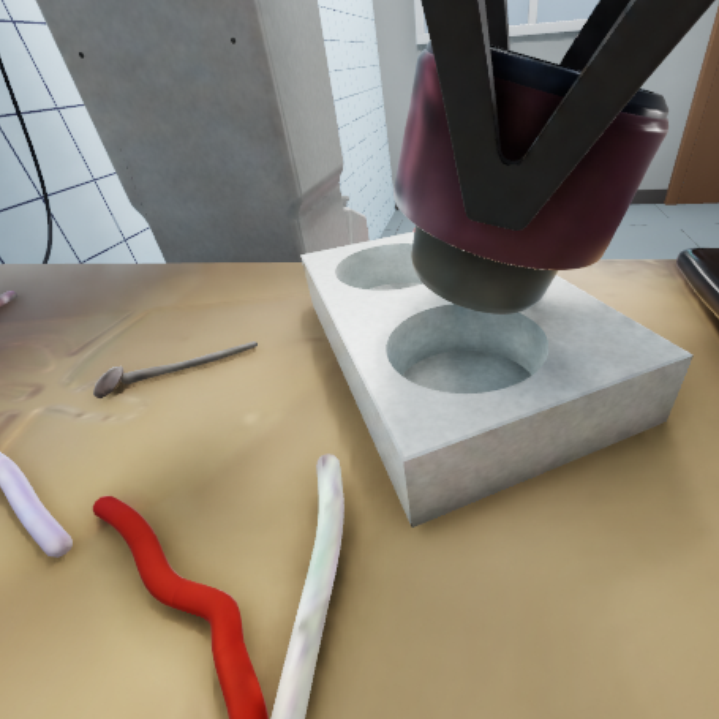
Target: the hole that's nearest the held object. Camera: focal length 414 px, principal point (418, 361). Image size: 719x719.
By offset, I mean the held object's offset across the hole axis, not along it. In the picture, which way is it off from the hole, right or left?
right
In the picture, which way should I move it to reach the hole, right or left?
left
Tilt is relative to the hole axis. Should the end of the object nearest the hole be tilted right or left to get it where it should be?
right
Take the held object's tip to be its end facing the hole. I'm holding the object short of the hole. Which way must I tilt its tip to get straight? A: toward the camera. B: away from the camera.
A
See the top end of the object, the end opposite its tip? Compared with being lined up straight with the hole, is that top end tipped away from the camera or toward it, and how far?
Toward the camera, 2.1 degrees.
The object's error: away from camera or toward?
Away from the camera.
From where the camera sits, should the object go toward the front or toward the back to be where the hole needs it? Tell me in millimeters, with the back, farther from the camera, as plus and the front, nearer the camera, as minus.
-19.5 mm
